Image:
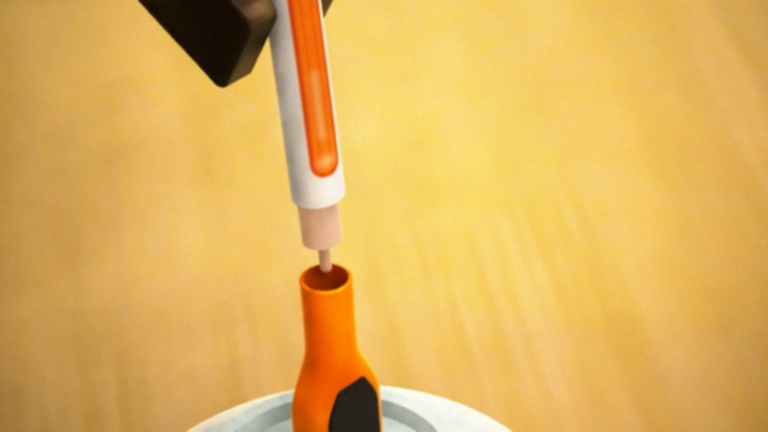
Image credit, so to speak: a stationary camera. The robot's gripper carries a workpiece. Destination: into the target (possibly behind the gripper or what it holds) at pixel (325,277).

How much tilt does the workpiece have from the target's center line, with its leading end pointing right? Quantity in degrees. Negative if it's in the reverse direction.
3

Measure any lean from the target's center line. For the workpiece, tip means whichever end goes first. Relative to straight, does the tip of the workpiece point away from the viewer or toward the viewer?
toward

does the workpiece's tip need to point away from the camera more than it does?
yes
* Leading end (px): x=326, y=271
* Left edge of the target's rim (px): x=302, y=279
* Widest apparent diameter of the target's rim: 46 px
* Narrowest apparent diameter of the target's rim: 26 px
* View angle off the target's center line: 55°
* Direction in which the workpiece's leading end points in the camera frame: [0.11, 0.85, 0.52]
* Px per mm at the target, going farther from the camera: 3.0
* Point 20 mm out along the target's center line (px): x=319, y=191
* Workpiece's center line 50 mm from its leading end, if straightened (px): x=309, y=47
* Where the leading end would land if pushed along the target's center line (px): x=327, y=277
